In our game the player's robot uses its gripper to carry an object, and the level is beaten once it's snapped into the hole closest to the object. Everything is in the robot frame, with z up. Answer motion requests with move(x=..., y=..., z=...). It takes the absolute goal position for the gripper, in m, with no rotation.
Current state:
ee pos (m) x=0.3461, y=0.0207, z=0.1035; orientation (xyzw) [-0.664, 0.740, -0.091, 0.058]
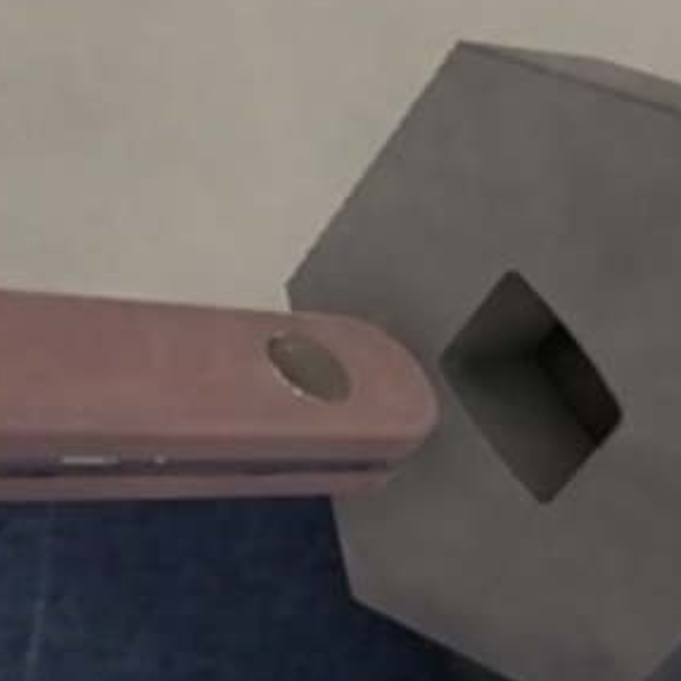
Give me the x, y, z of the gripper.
x=0.3461, y=0.0207, z=0.1035
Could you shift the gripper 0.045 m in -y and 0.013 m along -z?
move(x=0.3461, y=-0.0243, z=0.0905)
